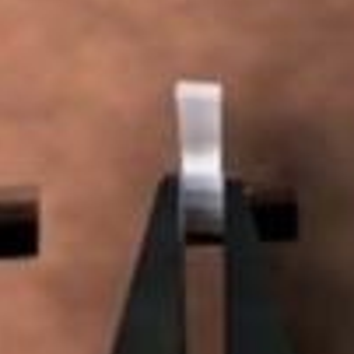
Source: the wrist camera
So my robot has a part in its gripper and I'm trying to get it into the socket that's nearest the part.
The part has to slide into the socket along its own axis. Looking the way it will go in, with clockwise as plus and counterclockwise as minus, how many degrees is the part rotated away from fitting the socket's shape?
+5°
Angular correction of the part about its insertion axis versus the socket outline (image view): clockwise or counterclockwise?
counterclockwise
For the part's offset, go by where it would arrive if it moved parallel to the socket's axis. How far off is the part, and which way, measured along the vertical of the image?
1.9 mm toward the bottom
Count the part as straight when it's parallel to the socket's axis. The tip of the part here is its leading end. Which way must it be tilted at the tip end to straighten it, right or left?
right
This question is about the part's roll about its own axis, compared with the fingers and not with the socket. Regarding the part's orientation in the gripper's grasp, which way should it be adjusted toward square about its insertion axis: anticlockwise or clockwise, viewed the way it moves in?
Anticlockwise
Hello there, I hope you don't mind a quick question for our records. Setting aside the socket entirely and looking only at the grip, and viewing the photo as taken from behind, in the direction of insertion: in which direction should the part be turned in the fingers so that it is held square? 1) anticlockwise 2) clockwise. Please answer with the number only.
1
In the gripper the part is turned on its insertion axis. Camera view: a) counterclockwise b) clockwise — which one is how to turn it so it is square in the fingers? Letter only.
a
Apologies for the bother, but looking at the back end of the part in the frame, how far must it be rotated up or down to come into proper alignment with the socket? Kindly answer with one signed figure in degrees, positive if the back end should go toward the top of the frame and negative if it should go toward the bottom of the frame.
-5°
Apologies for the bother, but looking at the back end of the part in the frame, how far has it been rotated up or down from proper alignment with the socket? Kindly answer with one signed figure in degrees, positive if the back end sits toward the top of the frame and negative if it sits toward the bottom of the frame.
+5°
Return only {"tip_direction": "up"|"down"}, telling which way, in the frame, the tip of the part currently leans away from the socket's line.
{"tip_direction": "down"}
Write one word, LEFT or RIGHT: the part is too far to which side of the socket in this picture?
LEFT
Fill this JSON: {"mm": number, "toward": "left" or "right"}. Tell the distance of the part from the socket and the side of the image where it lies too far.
{"mm": 1.6, "toward": "left"}
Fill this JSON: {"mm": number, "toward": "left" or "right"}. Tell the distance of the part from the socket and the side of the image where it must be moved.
{"mm": 1.6, "toward": "right"}
